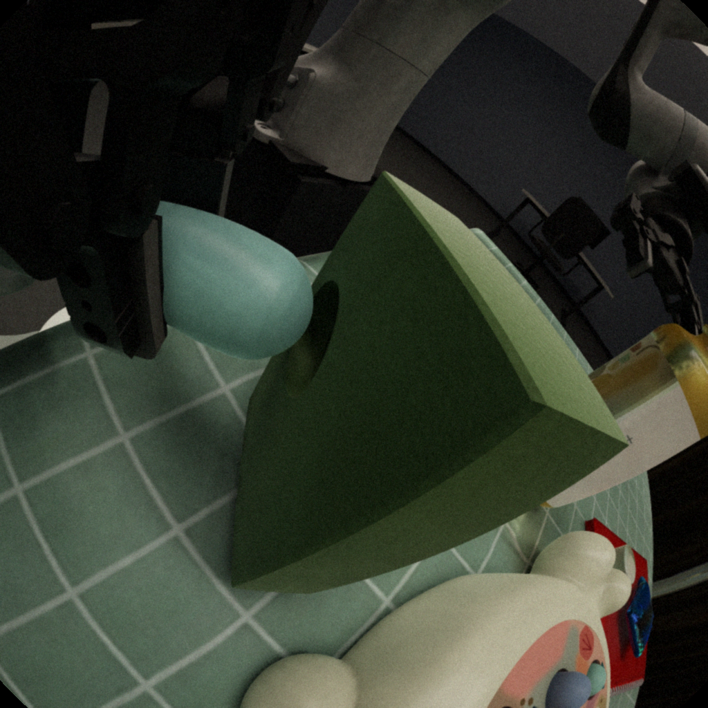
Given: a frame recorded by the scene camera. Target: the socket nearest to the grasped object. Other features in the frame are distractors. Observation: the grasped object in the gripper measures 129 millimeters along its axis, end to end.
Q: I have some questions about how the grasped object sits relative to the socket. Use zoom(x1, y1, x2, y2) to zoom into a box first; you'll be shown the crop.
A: zoom(150, 250, 430, 530)
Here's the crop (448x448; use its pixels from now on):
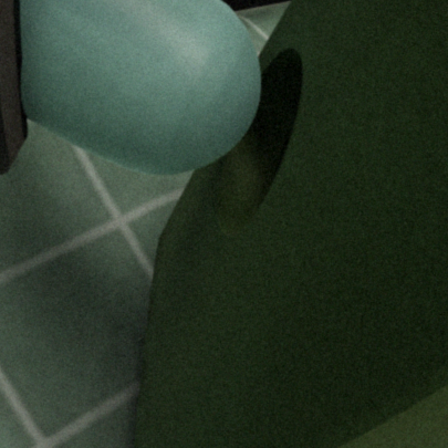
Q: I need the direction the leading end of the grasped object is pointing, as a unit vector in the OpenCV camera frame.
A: [0.84, 0.42, 0.33]
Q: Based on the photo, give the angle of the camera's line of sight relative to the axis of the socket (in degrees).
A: 74
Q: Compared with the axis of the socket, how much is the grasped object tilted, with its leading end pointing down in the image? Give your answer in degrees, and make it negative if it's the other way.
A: 6
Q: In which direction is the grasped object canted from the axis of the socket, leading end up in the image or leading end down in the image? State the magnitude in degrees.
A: 6° down
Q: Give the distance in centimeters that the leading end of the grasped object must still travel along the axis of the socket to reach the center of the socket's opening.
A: 0.1 cm
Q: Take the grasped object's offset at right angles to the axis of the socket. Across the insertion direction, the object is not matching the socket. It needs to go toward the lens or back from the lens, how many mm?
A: Toward the lens, 3 mm.
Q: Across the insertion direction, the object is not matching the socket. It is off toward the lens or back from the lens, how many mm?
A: Back from the lens, 3 mm.
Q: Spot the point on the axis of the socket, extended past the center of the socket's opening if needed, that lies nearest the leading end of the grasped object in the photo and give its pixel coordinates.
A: [250, 137]
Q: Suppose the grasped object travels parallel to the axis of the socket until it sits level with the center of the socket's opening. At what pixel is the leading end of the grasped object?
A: [255, 123]
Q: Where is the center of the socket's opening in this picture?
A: [255, 139]
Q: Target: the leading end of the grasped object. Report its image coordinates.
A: [250, 121]
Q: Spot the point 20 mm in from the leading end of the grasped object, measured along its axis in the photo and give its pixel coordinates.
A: [142, 67]
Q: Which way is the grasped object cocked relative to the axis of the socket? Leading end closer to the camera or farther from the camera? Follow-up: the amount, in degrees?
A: 4° closer
